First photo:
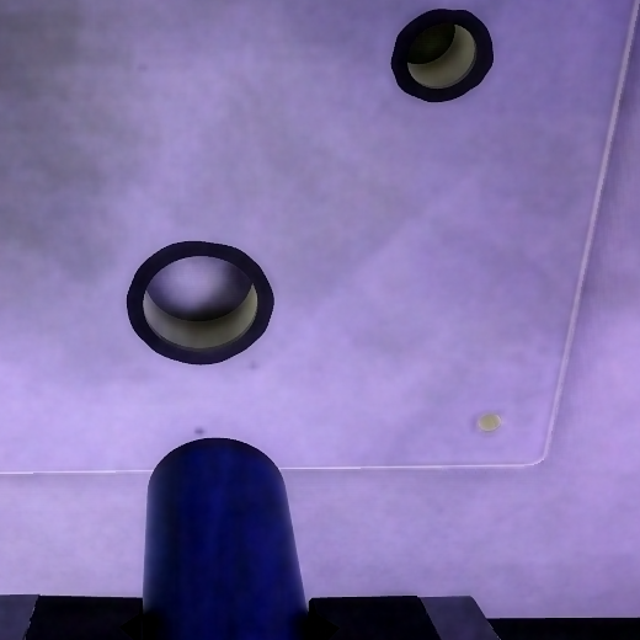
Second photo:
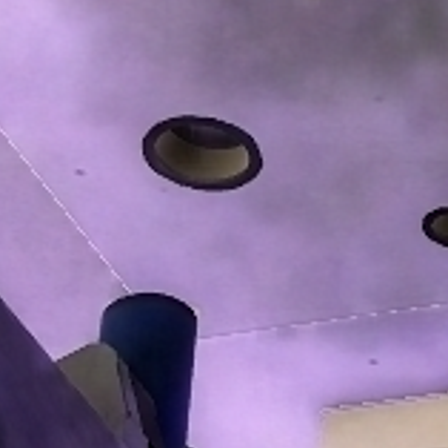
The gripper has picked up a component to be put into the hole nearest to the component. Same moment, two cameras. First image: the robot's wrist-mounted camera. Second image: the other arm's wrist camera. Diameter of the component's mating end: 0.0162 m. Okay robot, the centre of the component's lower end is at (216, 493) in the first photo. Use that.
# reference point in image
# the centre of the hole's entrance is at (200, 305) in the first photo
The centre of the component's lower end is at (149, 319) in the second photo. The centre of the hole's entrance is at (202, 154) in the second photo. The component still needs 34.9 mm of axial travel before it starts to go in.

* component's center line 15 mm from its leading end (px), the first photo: (221, 589)
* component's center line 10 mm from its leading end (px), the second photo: (144, 367)
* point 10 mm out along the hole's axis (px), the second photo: (191, 198)
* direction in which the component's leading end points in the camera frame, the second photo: [-0.09, -0.68, 0.73]
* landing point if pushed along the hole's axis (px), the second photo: (188, 158)
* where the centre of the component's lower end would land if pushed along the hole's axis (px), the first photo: (204, 321)

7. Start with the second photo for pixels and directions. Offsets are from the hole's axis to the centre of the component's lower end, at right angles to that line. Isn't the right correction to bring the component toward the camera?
Yes

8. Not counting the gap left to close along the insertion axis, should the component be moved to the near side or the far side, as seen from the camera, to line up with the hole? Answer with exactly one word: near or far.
near

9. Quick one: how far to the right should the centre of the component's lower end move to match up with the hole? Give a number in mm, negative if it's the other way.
2.2

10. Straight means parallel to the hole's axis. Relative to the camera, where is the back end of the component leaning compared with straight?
Toward the camera

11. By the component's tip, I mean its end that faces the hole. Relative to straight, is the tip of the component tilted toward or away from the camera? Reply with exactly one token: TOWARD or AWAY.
AWAY

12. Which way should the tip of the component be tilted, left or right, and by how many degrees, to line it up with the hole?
Right, 5.7 degrees

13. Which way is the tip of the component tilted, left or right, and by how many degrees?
Left, 5.7 degrees
